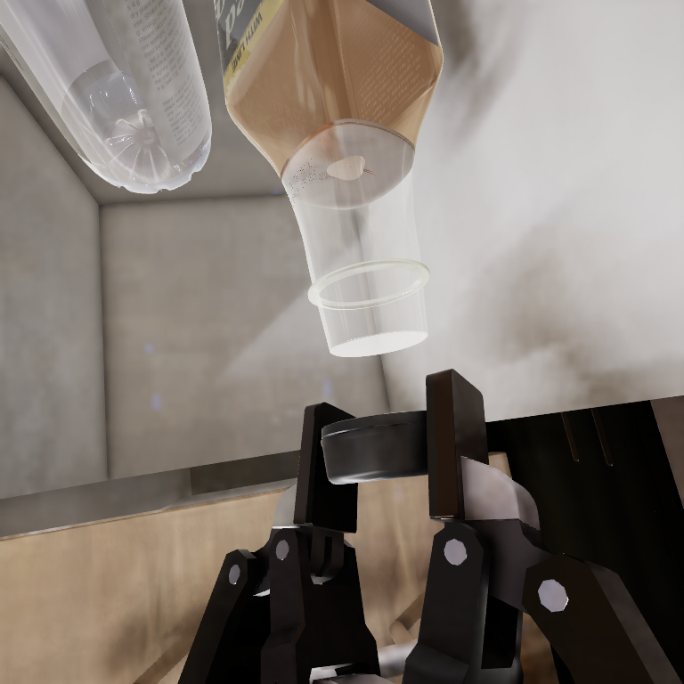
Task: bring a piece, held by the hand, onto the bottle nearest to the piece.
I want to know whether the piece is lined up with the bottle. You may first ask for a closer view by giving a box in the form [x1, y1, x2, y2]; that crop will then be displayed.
[240, 300, 480, 540]
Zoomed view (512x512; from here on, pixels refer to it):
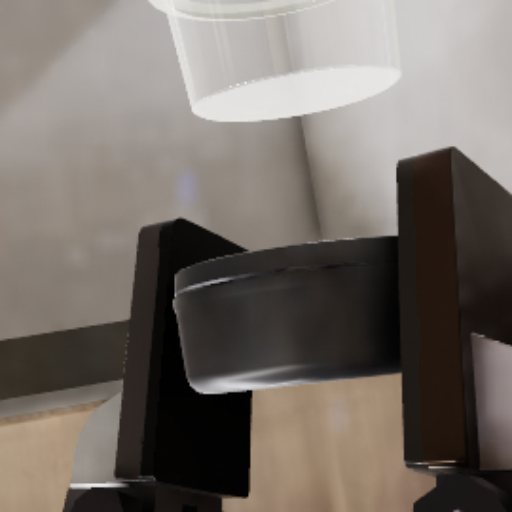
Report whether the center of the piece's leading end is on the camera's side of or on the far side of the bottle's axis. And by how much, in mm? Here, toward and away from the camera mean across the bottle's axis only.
1.6 mm to the far side
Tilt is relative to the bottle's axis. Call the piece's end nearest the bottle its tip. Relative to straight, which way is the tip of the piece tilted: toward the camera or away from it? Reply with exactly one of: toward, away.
away
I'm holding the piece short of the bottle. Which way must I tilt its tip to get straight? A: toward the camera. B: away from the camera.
A
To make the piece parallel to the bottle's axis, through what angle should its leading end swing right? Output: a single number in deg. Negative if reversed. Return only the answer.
-2
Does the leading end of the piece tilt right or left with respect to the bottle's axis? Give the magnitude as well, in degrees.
2° right
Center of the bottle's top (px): x=296, y=98
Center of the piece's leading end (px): x=312, y=260
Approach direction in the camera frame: [-0.15, -0.96, 0.23]
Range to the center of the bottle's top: 13.5 cm
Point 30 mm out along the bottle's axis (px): x=333, y=307
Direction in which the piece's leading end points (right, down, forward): [-0.10, -0.95, 0.30]
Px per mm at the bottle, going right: 6.9
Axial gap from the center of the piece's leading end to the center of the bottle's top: 23.2 mm
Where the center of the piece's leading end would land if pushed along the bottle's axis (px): x=285, y=102
